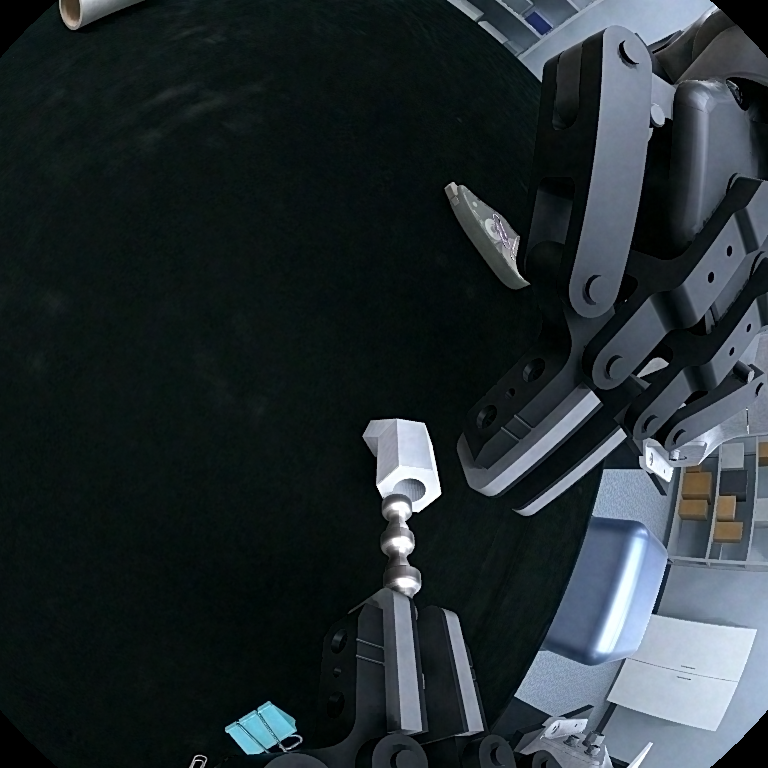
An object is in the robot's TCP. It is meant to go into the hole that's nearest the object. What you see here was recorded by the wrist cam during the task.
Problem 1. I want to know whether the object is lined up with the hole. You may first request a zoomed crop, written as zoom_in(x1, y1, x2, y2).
zoom_in(310, 440, 470, 600)
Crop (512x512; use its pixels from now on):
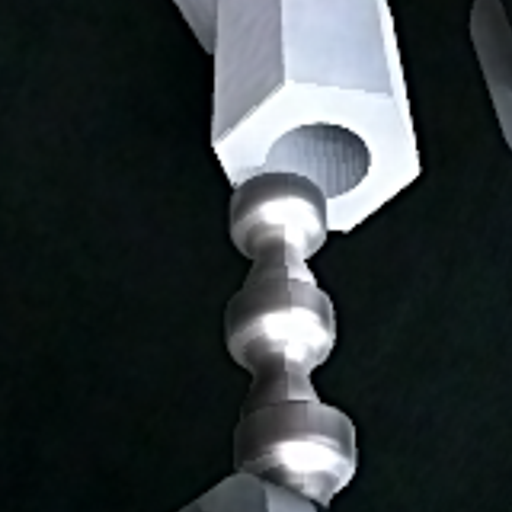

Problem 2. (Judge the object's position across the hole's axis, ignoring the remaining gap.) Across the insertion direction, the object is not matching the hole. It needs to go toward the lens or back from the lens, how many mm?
Toward the lens, 4.1 mm.

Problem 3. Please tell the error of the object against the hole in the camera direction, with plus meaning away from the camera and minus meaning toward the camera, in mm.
+4.1 mm

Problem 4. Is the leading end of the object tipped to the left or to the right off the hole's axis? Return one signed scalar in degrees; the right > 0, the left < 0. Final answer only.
0

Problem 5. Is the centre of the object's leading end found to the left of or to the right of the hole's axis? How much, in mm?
Left, 4.7 mm

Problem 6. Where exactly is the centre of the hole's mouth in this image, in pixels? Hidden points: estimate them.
x=318, y=162

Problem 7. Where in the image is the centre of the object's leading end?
x=278, y=204

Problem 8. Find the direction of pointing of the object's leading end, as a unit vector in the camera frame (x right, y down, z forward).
[0.01, -0.42, 0.91]

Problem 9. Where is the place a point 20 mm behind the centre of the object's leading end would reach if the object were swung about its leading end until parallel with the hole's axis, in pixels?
x=281, y=339

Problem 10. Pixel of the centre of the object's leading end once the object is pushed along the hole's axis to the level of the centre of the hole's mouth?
x=277, y=191
